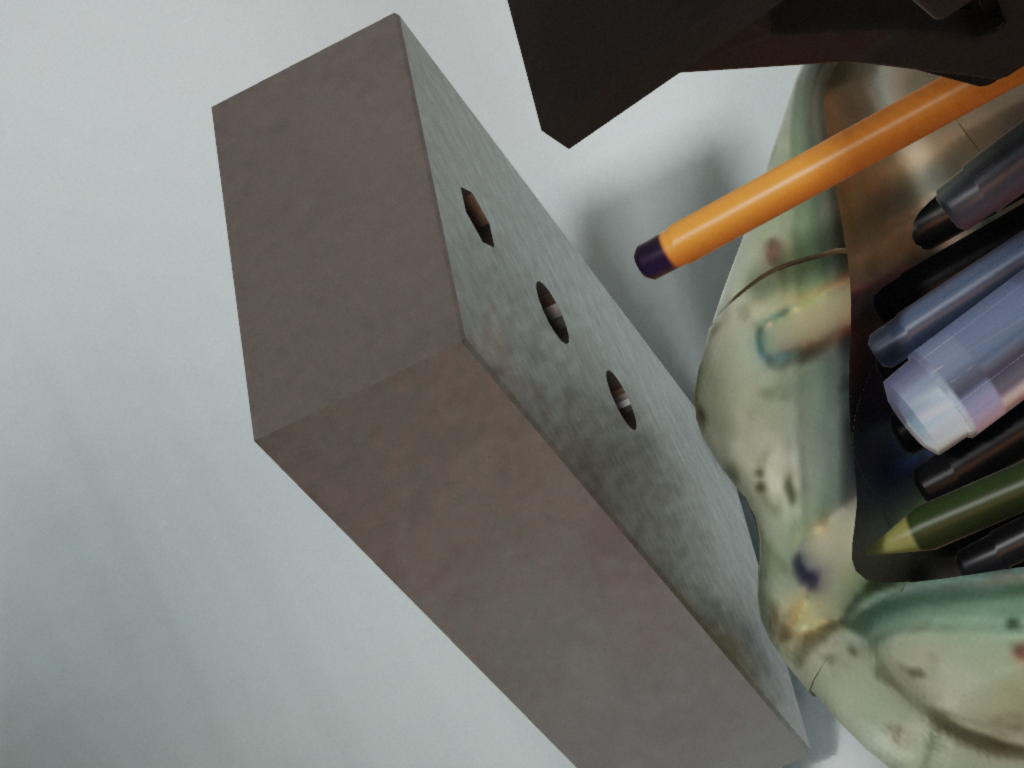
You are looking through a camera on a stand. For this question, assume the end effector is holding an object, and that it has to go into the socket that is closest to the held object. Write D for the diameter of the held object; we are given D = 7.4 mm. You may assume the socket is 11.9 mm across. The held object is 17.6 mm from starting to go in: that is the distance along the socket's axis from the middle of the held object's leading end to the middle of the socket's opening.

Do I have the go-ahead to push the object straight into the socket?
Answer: Not yet. Swing the object's rear end 3° down in the image and 5° away from the camera, pivoting on its leading end. Then push it straight in.

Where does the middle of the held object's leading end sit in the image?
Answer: (640, 265)

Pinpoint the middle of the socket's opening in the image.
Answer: (552, 312)

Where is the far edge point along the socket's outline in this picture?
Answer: (559, 309)

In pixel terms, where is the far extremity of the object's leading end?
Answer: (645, 263)

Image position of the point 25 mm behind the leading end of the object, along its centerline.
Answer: (766, 197)

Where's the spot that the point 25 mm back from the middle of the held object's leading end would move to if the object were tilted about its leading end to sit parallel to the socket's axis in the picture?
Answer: (772, 203)

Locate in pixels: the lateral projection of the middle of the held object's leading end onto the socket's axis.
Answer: (643, 269)

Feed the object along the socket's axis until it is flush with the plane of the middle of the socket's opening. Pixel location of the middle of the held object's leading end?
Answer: (550, 309)
